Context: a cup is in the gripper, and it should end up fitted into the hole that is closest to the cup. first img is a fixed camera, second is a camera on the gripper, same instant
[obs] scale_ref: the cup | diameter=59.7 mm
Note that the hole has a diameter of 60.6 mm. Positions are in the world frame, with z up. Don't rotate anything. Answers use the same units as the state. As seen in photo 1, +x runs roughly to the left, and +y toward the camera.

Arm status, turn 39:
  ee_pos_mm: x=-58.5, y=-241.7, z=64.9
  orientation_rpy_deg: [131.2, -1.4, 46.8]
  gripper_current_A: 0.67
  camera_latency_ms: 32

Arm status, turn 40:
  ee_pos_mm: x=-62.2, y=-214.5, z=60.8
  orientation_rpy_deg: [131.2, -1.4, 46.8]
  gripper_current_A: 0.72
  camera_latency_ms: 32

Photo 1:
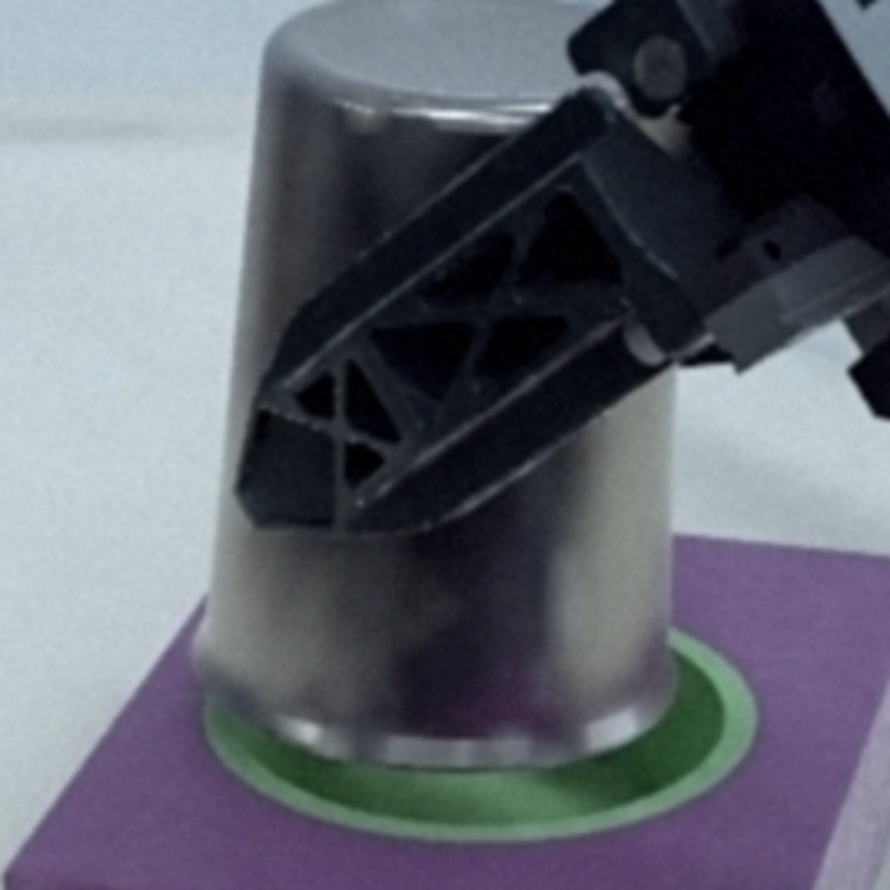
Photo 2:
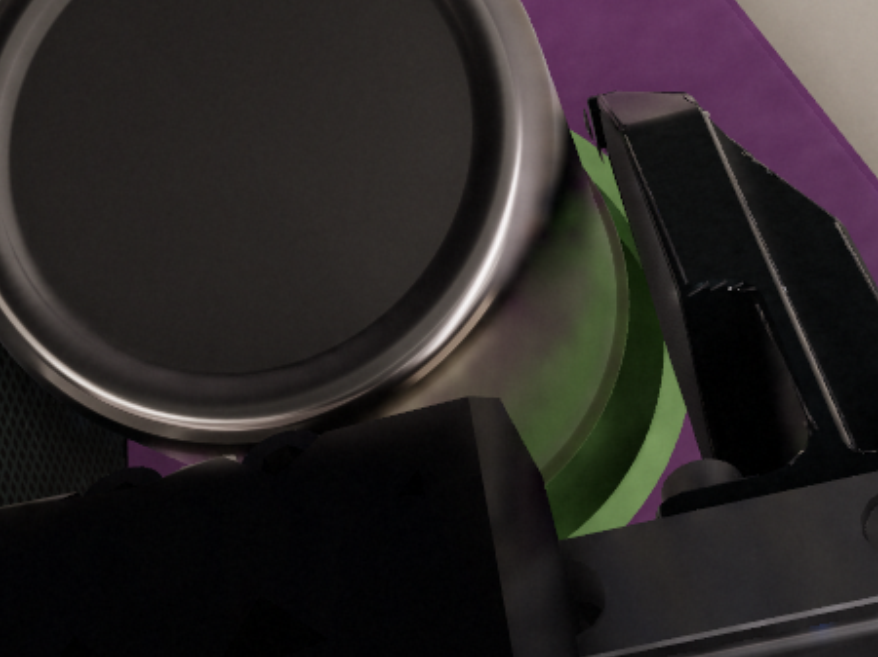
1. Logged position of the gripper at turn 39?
x=-58.5, y=-241.7, z=64.9

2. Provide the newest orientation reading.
[131.2, -1.4, 46.8]

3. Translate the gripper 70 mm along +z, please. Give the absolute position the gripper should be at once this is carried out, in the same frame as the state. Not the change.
x=-62.2, y=-214.5, z=130.8
